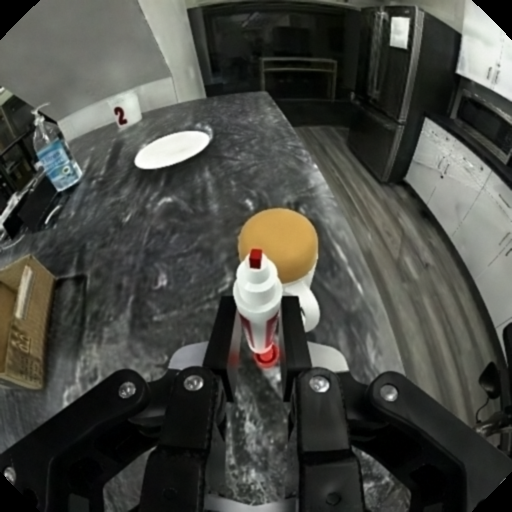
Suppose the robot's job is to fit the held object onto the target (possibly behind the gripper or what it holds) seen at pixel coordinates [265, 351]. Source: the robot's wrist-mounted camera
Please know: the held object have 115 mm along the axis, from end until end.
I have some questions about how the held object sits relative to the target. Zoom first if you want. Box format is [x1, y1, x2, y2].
[190, 290, 290, 390]
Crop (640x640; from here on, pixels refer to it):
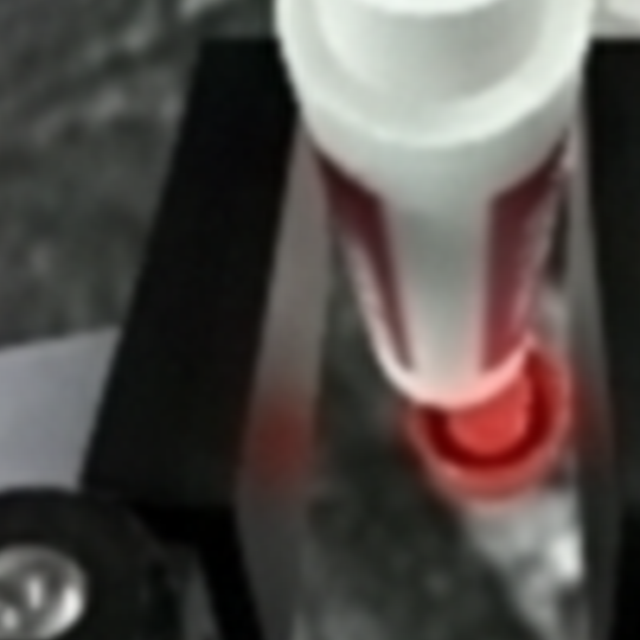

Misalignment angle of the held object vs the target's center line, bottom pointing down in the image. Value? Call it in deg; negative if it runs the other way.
-4.3

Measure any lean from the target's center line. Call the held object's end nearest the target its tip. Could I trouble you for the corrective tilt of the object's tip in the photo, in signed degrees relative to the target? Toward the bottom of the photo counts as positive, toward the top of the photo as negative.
+4.3°

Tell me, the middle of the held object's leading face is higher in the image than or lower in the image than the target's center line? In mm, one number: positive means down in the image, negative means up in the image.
-6.3

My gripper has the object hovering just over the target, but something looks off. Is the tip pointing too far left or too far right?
Too far left.

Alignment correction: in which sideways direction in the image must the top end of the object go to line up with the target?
Left
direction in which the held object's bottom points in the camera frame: [0.03, 0.54, 0.84]
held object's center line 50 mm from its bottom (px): (445, 213)
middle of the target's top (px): (484, 391)
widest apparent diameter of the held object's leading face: 153 px
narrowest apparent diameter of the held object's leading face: 146 px
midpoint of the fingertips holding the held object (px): (441, 154)
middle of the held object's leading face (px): (451, 334)

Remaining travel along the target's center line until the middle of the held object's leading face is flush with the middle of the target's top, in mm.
Hard to tell from nearly end-on: roughly 0 to 15 mm. A look from the side would settle it.
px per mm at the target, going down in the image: 8.6
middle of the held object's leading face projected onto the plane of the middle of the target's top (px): (452, 339)
